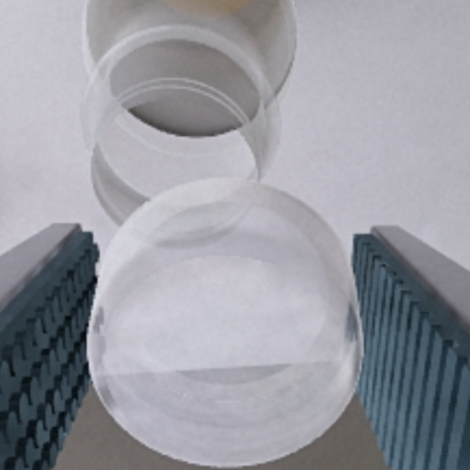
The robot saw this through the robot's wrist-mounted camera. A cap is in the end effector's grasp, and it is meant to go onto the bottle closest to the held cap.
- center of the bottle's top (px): (176, 173)
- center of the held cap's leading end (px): (226, 301)
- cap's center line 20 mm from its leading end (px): (224, 367)
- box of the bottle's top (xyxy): [89, 88, 260, 242]
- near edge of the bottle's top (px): (179, 87)
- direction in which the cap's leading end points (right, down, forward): [0.01, -0.59, 0.80]
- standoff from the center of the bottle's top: 33.4 mm
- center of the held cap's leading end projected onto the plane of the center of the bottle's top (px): (229, 189)
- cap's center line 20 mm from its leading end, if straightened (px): (224, 392)
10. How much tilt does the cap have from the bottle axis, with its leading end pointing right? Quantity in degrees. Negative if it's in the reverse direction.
1.1
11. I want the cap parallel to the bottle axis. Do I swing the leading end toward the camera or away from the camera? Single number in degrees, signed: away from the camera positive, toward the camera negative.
-13.5
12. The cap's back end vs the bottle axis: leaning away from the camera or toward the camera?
toward
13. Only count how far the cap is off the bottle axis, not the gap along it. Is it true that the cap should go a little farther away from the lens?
No
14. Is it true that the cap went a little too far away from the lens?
Yes
